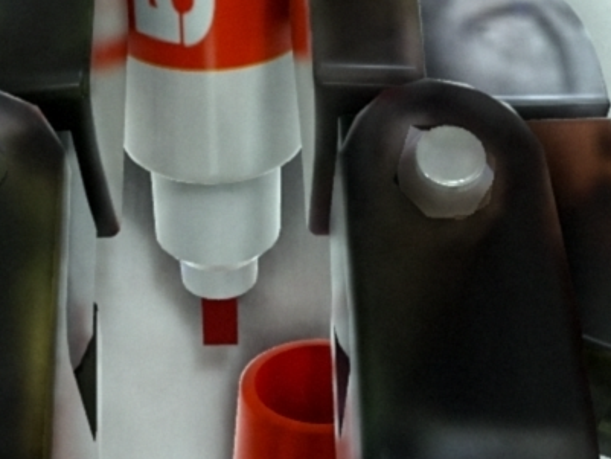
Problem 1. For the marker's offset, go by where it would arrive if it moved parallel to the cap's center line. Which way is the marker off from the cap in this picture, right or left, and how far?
Left, 9 mm
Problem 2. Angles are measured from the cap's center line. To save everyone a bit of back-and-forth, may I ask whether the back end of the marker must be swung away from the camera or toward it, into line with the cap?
Away
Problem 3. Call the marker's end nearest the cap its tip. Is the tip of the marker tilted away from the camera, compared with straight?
Yes
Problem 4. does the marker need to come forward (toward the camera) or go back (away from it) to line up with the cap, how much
forward, 3 mm
